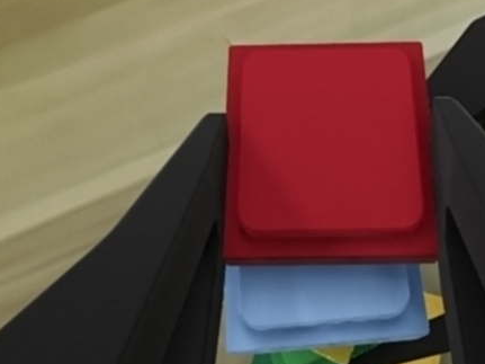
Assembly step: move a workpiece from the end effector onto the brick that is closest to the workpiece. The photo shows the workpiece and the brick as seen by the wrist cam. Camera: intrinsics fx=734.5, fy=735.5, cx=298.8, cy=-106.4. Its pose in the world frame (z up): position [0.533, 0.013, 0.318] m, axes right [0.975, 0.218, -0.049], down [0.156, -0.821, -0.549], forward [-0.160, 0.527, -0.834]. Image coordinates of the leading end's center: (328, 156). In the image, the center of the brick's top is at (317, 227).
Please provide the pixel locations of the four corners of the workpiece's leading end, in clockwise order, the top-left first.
(234, 64), (416, 61), (436, 264), (226, 267)

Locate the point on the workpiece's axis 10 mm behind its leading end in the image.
(328, 140)

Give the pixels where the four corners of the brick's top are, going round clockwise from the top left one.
(232, 149), (388, 135), (414, 315), (237, 332)

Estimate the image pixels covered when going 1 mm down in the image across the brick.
6.8

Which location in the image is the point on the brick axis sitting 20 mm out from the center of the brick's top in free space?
(313, 202)

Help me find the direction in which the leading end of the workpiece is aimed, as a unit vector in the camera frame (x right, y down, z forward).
[0.03, 0.54, 0.84]

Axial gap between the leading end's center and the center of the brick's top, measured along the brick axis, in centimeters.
Unclear from nearly end-on: roughly 0.00 to 1.30 cm. A look from the side would help.

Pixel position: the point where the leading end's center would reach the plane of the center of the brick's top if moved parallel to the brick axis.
(328, 163)

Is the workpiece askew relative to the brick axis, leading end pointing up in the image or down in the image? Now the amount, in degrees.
0 degrees

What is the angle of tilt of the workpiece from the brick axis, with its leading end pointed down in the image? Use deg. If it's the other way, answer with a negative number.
0

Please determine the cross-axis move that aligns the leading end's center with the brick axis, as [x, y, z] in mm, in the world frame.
[0.3, -10.1, 0.0]

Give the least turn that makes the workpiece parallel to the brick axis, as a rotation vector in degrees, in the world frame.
[0, -1, 0]

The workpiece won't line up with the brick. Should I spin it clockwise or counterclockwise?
Spin it 4° counterclockwise.

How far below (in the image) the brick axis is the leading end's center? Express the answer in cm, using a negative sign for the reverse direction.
-0.99

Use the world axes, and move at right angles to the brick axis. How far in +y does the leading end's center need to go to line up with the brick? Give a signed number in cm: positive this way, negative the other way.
-1.01

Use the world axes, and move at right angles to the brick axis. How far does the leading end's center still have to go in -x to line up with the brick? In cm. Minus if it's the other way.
-0.03
